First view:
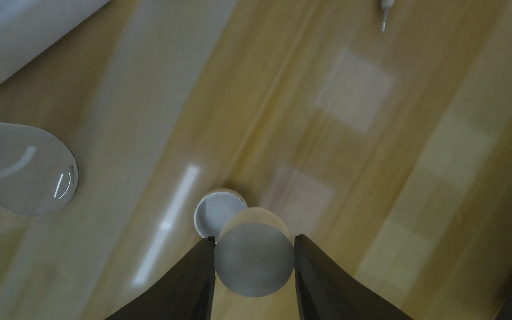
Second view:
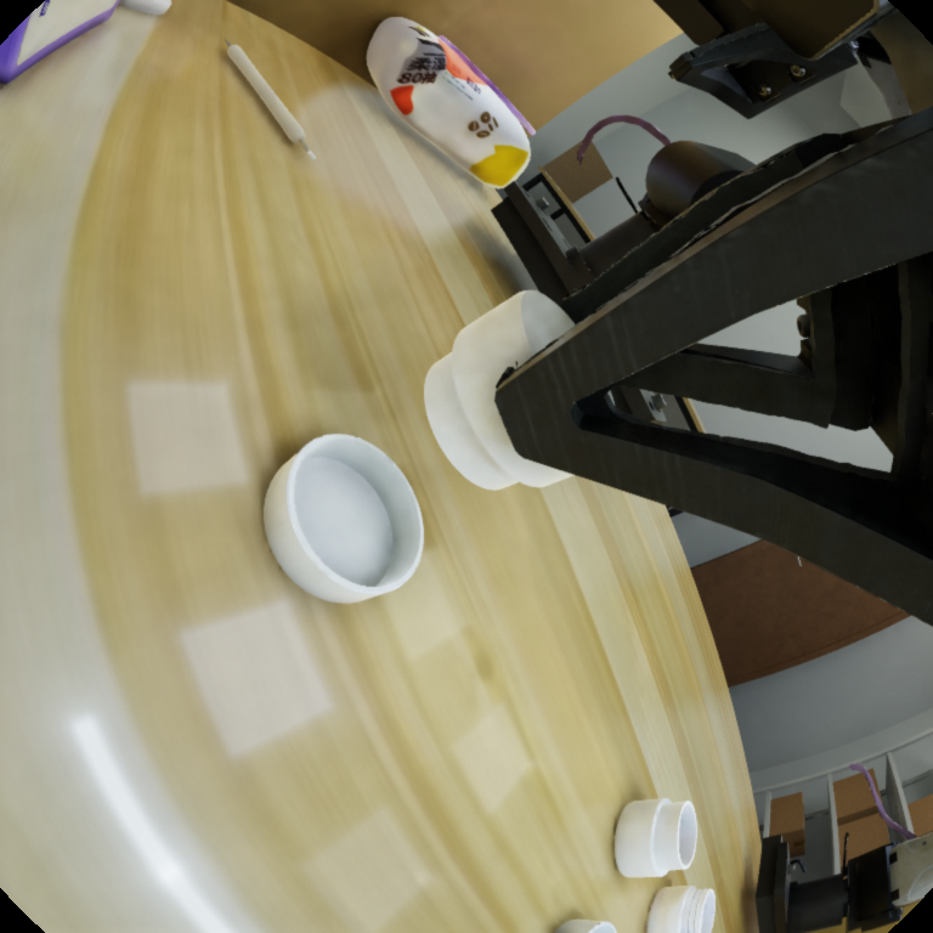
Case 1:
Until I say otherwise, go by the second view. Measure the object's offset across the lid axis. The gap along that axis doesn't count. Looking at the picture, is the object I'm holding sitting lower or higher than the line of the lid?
higher
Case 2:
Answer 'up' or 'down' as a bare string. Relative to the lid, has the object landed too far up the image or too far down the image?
up
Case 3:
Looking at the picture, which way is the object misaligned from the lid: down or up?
Up
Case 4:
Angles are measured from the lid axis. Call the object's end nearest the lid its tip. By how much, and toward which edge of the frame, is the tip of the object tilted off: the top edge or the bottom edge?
3.2° toward the top edge
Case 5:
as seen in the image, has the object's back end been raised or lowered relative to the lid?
it's been lowered.
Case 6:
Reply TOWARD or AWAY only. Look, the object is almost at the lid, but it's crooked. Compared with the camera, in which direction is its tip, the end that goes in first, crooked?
AWAY
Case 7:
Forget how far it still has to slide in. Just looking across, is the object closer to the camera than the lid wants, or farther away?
farther away
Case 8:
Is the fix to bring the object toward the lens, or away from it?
Toward the lens, 19 mm.
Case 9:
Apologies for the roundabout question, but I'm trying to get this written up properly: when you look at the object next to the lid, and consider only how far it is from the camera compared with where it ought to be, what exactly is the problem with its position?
It's too far from the camera
